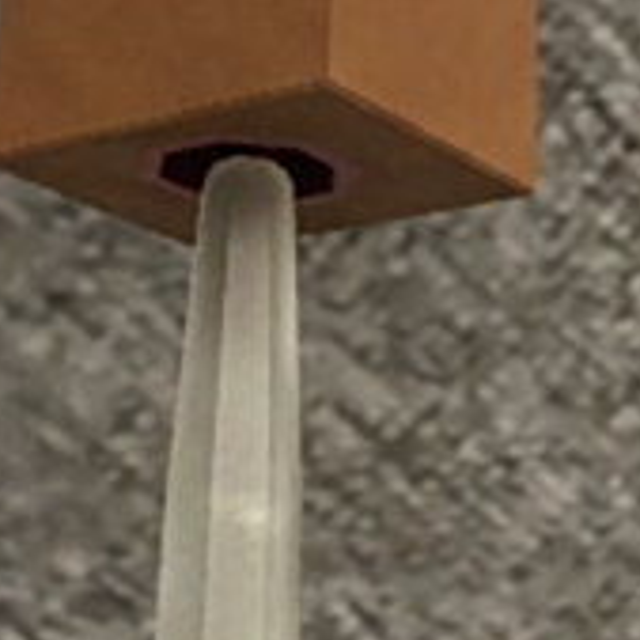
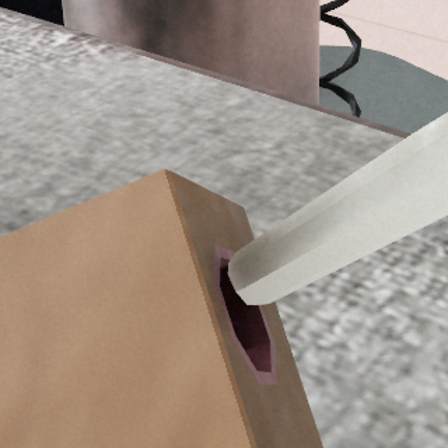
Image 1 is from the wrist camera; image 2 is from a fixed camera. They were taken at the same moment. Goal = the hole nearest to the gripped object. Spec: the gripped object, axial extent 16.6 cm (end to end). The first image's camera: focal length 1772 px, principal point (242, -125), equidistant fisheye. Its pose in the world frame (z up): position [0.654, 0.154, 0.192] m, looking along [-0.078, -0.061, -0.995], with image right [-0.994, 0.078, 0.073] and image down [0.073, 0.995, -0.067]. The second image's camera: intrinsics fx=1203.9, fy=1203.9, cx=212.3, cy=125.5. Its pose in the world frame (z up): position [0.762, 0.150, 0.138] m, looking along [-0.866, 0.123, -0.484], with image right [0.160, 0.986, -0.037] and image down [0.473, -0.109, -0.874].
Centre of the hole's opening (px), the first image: (249, 174)
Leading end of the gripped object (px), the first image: (248, 174)
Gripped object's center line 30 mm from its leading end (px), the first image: (231, 531)
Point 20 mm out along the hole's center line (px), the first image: (233, 408)
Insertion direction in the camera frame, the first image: [0.06, -0.88, 0.47]
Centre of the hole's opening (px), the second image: (246, 314)
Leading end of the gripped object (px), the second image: (241, 284)
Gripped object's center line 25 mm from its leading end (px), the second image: (415, 182)
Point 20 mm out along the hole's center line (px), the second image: (395, 258)
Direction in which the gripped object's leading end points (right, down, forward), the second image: [-0.80, 0.51, 0.30]
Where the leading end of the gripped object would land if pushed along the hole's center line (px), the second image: (229, 289)
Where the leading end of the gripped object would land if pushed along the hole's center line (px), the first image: (249, 154)
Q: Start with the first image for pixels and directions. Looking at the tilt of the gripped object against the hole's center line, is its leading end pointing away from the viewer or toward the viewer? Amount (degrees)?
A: Away, 10°
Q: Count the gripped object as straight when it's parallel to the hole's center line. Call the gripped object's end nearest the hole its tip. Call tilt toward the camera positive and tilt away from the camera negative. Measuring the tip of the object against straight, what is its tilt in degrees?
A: -10°
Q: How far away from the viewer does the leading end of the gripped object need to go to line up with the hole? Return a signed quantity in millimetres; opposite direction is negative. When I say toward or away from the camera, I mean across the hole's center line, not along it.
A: 4.9
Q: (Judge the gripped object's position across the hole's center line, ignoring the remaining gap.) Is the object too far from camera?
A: No
